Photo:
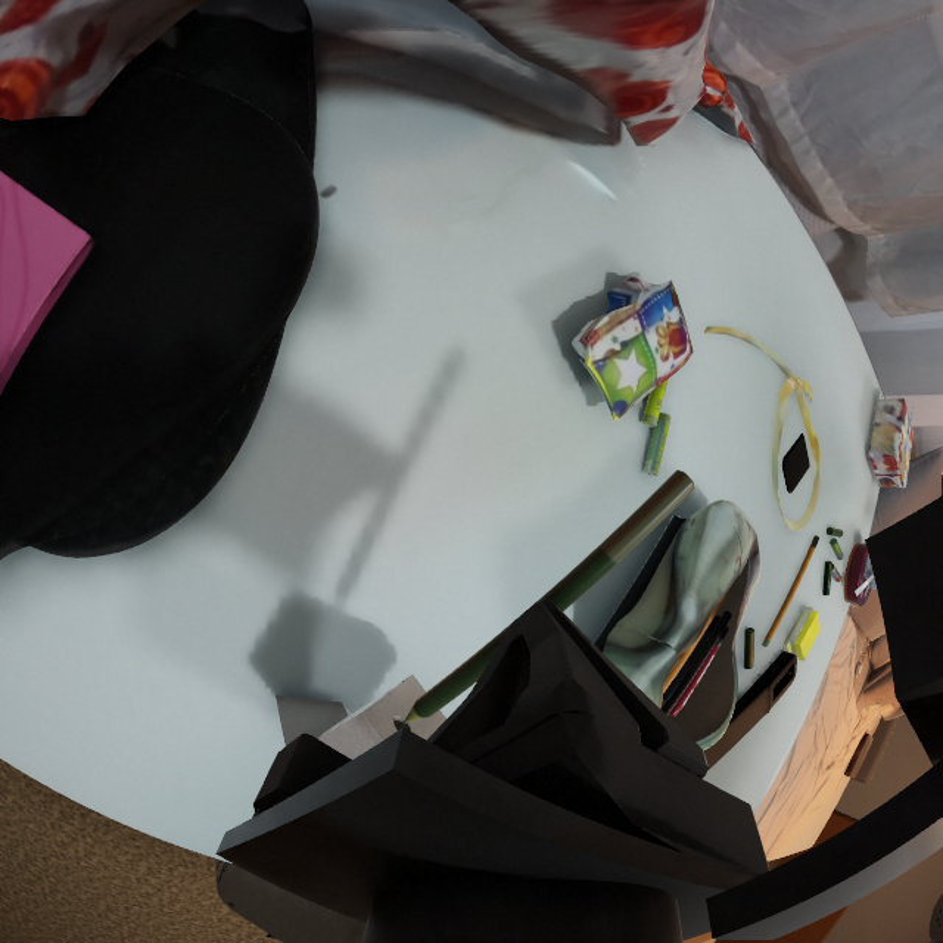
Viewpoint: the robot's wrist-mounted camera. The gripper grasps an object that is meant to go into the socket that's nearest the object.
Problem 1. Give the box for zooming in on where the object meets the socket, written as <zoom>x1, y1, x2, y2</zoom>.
<zoom>350, 640, 500, 790</zoom>
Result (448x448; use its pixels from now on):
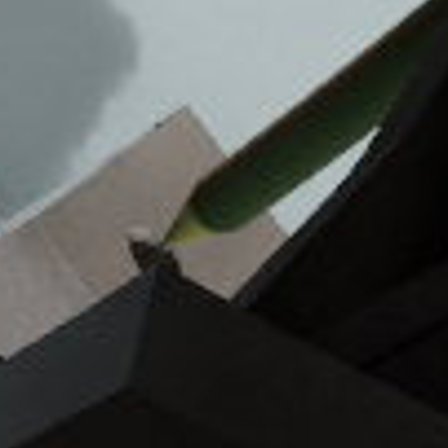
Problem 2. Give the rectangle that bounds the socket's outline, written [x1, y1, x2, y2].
[128, 226, 182, 291]
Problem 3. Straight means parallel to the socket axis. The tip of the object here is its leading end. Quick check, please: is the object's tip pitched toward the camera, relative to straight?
No
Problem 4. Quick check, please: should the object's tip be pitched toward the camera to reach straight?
Yes
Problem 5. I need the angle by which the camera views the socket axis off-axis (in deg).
60 deg
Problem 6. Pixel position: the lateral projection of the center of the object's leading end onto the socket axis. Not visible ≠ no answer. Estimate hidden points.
(165, 252)
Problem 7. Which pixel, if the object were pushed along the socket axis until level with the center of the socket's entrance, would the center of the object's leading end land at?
(152, 251)
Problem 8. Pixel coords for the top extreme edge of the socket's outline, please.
(134, 227)
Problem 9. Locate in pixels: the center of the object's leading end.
(162, 245)
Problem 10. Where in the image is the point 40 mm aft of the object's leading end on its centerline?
(373, 87)
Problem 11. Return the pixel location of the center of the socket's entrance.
(155, 258)
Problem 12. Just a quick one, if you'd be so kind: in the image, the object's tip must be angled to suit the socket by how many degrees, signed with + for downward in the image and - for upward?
-4°
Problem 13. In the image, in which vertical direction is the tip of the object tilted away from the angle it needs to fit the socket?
Down
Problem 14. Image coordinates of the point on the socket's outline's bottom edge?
(177, 290)
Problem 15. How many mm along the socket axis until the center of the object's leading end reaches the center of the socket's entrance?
2 mm
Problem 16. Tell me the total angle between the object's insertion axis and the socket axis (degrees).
8 deg
